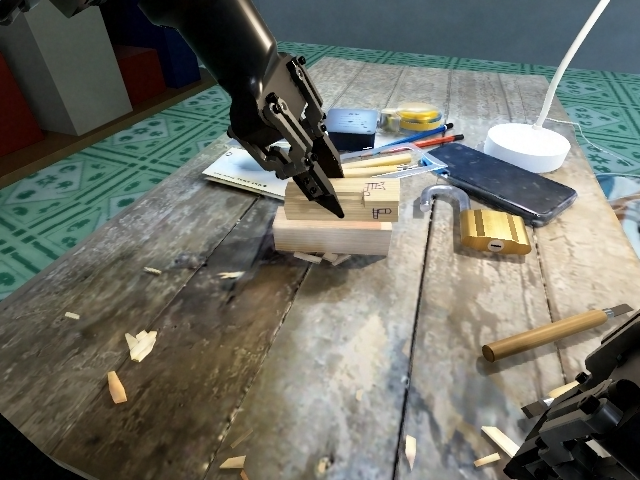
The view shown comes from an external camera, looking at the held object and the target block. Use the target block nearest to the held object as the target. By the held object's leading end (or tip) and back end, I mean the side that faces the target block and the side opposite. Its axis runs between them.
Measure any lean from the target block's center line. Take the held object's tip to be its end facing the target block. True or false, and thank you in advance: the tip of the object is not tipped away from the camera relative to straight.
False
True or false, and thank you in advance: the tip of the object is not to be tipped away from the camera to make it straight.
True
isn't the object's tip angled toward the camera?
no
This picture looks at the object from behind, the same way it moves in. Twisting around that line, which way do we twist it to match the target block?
Counterclockwise.
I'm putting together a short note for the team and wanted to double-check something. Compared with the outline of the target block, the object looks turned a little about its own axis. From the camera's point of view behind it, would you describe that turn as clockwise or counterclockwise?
Clockwise
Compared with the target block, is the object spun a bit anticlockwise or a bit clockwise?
clockwise
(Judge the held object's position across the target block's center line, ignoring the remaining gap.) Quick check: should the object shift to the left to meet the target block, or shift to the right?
It should shift to the left.
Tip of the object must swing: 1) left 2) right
1
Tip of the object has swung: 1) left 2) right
2
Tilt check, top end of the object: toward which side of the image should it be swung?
Right
